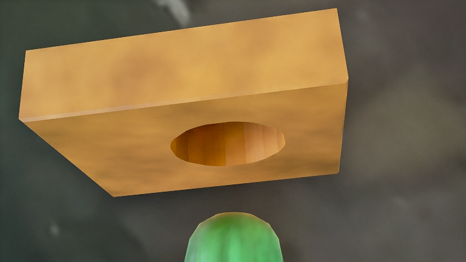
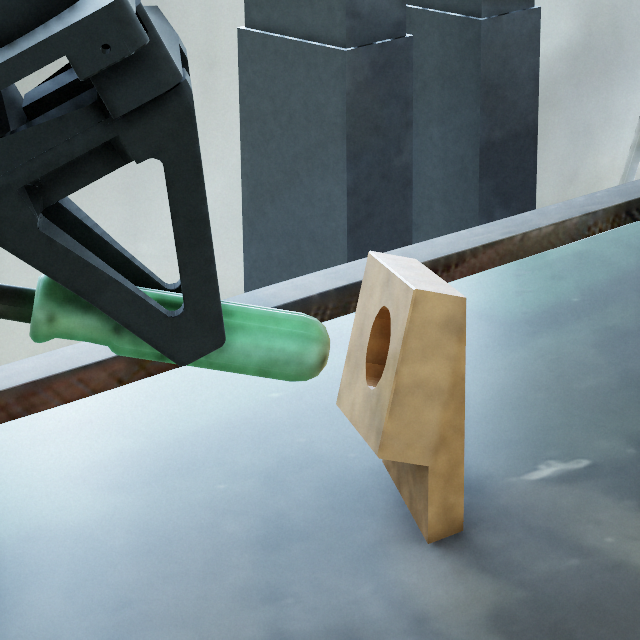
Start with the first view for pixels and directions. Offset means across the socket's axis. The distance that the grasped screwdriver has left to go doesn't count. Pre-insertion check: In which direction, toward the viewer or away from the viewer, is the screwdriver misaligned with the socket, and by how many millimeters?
Away from the viewer, 4 mm

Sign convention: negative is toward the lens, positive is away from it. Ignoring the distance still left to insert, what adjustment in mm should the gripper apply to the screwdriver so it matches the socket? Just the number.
-4

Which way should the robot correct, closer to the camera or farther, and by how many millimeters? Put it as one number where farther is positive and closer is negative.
-4 mm

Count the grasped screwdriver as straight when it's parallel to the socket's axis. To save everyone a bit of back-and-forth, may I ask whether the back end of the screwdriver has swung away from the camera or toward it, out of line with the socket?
Away

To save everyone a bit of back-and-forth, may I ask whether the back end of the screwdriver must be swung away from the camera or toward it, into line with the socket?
Toward

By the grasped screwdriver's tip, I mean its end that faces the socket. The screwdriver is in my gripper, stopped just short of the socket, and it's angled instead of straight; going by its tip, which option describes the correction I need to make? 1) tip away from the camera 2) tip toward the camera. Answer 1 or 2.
1

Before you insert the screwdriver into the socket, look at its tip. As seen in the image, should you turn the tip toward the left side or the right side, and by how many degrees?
The left side, 4 degrees

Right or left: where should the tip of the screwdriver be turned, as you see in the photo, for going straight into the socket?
left

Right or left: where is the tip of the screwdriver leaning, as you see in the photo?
right
